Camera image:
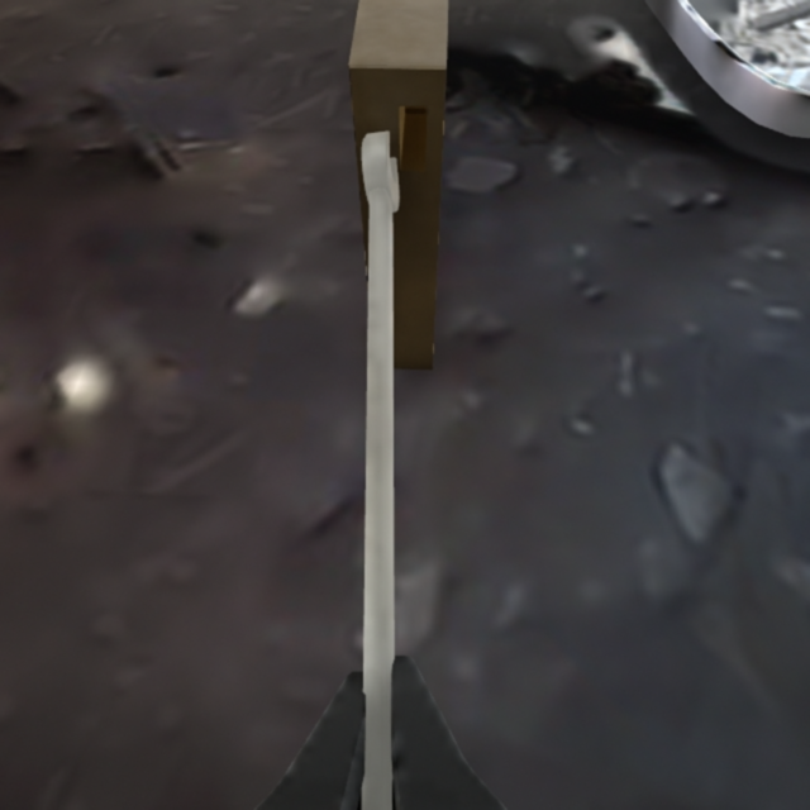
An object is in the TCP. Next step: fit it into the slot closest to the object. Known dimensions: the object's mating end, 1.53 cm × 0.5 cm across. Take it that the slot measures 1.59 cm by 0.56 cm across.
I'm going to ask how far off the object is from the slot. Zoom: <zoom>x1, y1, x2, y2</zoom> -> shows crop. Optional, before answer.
<zoom>170, 0, 590, 420</zoom>
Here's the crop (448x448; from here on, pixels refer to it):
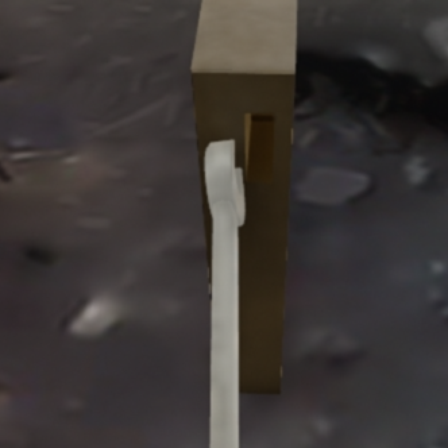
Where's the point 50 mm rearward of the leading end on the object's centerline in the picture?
[224, 383]
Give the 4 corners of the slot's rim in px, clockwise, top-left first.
[244, 113], [274, 113], [272, 183], [245, 182]
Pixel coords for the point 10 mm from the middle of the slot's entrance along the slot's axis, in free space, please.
[257, 182]
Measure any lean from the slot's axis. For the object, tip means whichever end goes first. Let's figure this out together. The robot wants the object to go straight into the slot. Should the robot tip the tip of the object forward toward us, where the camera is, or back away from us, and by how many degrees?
Back away from us, 10.0 degrees.
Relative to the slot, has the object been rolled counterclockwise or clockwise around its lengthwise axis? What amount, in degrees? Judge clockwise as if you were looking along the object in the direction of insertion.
Counterclockwise, 8.7°
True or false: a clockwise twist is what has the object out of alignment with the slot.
False
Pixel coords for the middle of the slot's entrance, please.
[259, 149]
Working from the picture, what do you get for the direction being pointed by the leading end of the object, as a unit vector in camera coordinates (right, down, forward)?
[-0.01, -0.93, 0.37]
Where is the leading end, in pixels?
[225, 155]
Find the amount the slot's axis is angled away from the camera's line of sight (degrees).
35.9°
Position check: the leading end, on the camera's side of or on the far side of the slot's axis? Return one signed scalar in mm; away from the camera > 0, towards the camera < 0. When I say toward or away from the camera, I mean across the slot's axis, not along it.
0
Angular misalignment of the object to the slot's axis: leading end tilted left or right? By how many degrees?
Left, 4.2°
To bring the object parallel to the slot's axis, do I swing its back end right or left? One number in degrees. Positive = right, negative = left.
-4.2
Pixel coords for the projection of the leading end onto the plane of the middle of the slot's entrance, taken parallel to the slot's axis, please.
[226, 145]
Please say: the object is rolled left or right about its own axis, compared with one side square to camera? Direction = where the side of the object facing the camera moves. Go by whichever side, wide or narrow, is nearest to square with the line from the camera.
Left
